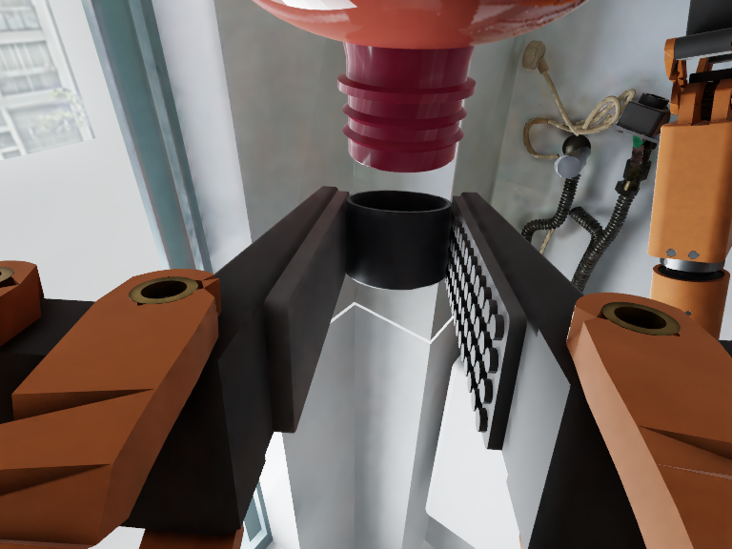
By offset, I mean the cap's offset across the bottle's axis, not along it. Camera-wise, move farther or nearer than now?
Nearer

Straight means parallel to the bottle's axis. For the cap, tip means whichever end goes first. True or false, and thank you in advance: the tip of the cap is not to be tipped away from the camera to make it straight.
True

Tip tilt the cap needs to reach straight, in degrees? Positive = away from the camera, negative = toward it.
-13.2°

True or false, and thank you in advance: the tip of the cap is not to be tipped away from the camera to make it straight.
True
